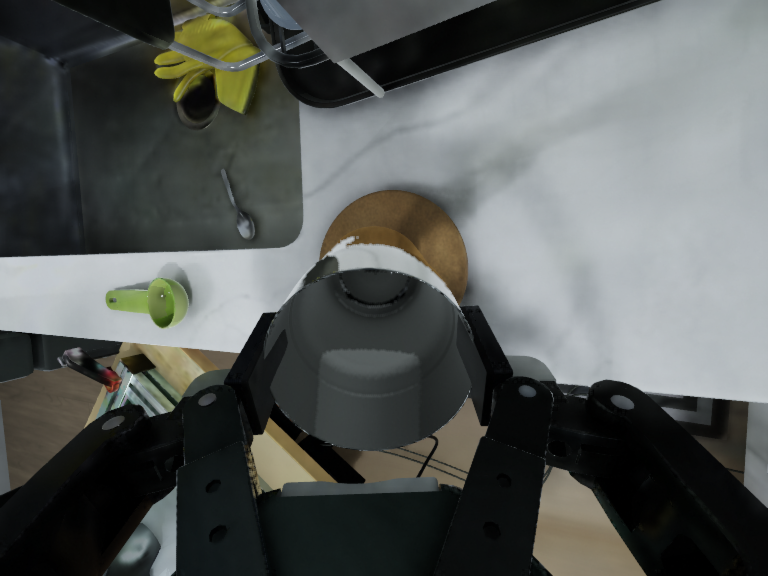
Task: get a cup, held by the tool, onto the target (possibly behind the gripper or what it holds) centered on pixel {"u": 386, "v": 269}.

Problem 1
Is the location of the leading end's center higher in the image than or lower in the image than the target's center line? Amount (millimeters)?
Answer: Lower, 0.4 mm

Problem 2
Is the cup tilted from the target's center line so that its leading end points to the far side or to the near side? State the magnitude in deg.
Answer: Far side, 19 degrees

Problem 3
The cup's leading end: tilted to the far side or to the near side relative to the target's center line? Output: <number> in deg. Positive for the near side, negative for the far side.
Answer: -19

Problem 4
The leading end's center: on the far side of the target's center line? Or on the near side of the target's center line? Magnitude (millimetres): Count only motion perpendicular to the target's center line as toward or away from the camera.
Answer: Far side, 0.2 mm

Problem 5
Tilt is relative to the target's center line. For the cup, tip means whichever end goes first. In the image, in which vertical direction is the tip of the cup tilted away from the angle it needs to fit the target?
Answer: Up

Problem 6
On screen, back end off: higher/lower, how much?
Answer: Lower, 18°

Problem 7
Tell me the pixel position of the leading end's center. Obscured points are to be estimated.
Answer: (374, 271)

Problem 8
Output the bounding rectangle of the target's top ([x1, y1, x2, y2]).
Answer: [318, 190, 466, 346]

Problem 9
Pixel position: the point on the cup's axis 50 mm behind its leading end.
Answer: (373, 306)

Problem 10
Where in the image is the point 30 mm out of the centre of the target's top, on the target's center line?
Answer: (367, 271)

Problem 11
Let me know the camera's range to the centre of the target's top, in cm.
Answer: 21.8 cm

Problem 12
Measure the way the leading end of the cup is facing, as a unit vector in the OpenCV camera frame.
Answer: [-0.01, -0.36, 0.93]

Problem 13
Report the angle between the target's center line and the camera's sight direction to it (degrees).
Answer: 20 degrees

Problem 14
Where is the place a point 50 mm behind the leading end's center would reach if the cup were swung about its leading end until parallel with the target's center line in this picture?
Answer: (333, 275)

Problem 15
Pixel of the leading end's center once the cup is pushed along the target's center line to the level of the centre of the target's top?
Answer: (385, 270)
